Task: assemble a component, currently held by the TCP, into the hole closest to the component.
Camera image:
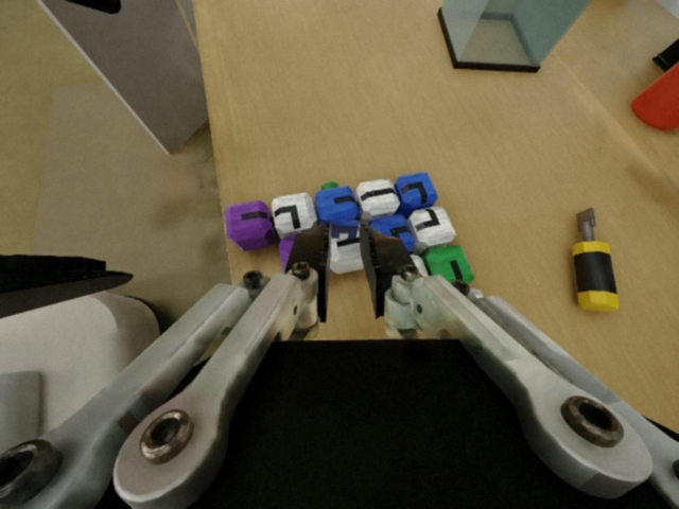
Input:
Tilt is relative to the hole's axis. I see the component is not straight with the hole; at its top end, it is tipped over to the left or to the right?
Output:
It is tipped to the left.
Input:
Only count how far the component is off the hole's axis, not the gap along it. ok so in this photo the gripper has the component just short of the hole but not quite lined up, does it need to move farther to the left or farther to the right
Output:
farther to the right
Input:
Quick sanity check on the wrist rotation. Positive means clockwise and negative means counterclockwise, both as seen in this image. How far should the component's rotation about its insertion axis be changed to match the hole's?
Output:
-14°
